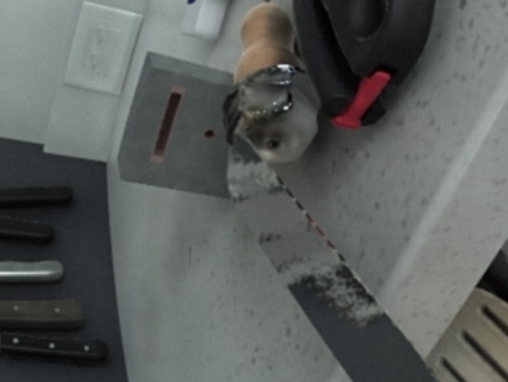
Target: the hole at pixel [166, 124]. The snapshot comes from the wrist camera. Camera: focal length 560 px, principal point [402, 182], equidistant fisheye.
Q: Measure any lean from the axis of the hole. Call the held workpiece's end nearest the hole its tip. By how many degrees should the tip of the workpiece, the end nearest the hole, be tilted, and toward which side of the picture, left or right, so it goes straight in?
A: 4° to the right

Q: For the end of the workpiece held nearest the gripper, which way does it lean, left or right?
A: right

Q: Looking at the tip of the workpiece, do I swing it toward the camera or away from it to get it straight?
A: Away

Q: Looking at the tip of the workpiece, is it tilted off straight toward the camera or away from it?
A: Toward

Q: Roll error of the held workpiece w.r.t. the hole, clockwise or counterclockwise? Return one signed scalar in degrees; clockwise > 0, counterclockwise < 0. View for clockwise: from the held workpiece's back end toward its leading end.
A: -12

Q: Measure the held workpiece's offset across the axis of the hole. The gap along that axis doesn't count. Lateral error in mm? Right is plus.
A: 19 mm

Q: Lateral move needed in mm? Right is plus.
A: -19 mm

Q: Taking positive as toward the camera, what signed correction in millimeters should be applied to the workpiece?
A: -4 mm

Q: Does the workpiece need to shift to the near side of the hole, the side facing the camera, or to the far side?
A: far
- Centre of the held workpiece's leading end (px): [229, 156]
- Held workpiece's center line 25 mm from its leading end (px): [253, 191]
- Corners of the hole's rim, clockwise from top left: [171, 91], [182, 94], [162, 156], [152, 154]
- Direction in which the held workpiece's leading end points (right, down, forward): [-0.56, -0.53, 0.63]
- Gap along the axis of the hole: 60 mm
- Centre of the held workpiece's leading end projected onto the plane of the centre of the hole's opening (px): [200, 101]
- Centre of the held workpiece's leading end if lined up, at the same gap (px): [187, 184]
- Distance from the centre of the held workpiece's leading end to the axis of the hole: 19 mm
